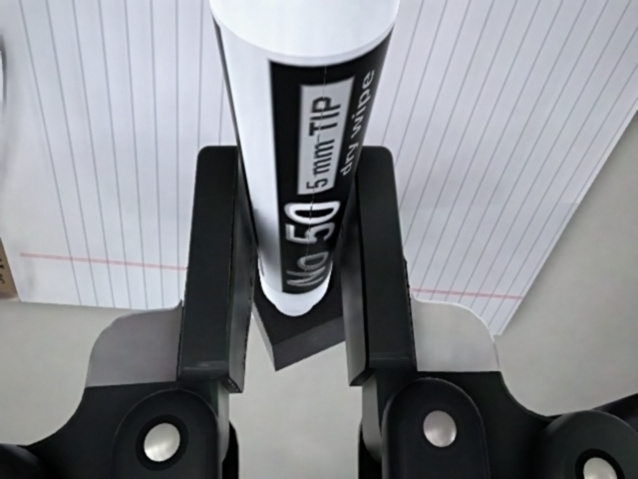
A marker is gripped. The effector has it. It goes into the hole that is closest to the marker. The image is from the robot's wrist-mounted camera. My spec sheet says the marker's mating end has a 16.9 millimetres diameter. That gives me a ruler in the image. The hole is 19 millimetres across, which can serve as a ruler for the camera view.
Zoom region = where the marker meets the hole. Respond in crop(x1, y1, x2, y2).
crop(170, 140, 460, 430)
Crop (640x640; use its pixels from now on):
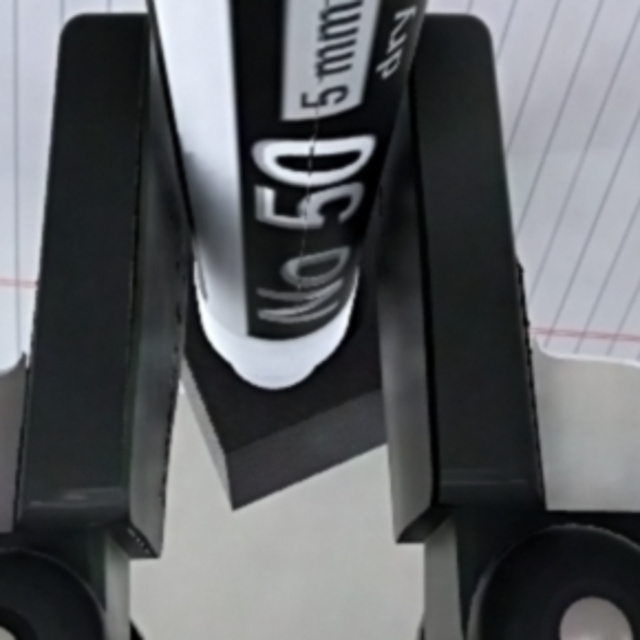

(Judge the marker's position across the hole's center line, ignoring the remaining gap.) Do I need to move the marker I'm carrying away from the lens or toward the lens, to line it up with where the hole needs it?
I need to move it away from the lens.

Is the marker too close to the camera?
Yes.

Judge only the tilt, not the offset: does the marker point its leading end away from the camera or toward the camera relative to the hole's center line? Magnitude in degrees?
0.5° away

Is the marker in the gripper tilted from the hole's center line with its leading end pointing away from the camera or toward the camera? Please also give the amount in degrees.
0.5° away
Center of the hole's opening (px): (299, 293)
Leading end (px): (274, 341)
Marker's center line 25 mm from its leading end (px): (276, 261)
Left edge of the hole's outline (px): (229, 289)
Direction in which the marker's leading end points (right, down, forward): [-0.06, 0.44, 0.90]
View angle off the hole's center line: 22.4°
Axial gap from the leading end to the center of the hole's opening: 9.0 mm
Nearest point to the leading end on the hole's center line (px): (301, 267)
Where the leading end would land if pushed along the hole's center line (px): (273, 364)
